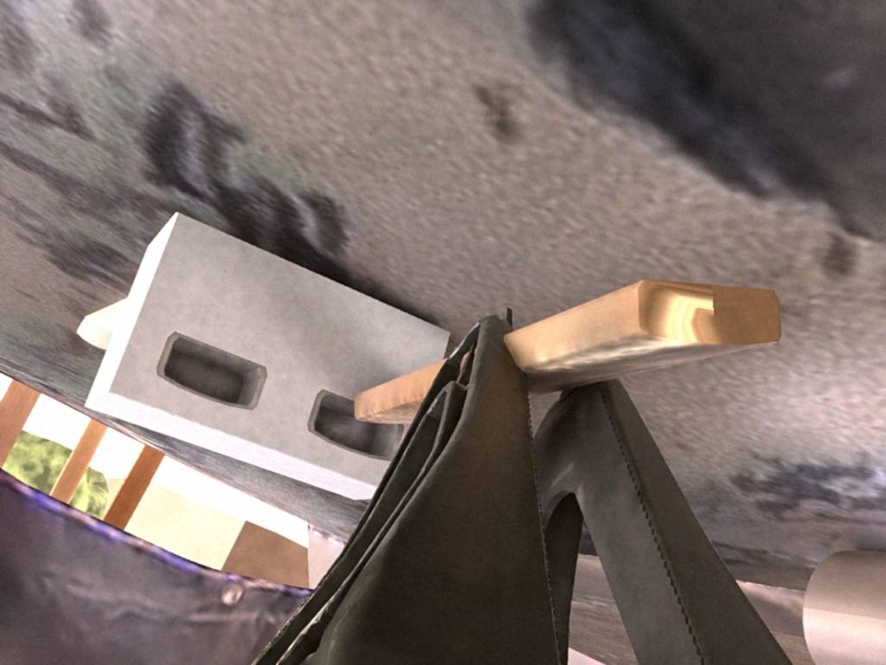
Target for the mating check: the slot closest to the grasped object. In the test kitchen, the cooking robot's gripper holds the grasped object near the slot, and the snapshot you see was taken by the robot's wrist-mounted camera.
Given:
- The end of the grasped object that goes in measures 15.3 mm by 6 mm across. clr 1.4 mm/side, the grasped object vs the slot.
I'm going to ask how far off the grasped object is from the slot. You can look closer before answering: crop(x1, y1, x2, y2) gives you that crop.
crop(280, 260, 560, 540)
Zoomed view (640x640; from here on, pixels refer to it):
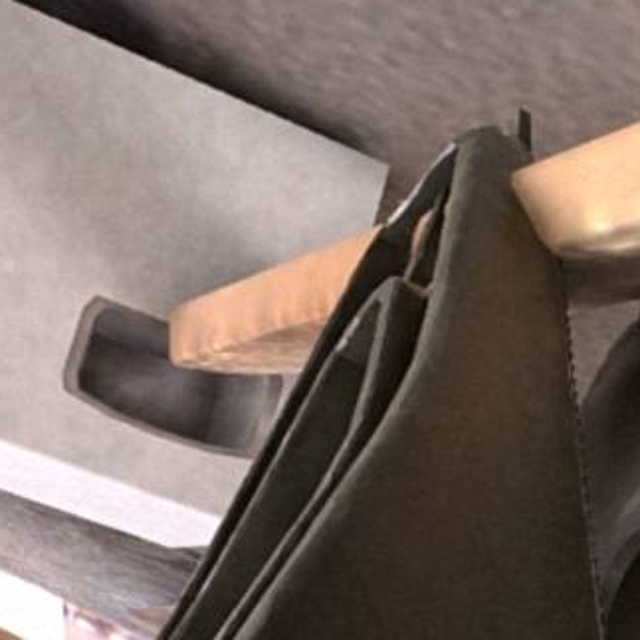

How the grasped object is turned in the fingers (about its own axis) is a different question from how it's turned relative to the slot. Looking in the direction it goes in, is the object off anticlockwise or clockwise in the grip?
anticlockwise

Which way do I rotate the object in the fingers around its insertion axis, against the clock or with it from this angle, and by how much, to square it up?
With the clock, 23°

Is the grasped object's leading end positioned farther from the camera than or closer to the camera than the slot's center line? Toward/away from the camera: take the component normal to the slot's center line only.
Farther

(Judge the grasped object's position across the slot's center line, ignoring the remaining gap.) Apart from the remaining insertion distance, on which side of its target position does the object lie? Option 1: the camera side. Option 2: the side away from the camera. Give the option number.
2

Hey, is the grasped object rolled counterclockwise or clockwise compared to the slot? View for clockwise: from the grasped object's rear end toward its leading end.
Counterclockwise

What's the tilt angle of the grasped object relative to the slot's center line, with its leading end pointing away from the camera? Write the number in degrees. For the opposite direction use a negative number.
+9

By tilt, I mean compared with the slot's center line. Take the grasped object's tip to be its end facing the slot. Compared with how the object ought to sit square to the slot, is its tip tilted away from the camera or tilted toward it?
Away from the camera
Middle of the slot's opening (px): [174, 383]
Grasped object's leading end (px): [249, 341]
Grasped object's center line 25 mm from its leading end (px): [337, 315]
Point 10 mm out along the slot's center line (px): [219, 373]
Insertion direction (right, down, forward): [-0.47, 0.17, 0.86]
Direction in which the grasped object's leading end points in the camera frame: [-0.34, 0.16, 0.93]
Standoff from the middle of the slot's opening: 1.6 mm
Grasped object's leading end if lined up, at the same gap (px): [181, 382]
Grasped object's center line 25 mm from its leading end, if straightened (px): [378, 310]
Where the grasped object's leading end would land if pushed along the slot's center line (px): [241, 343]
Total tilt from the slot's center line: 9 degrees
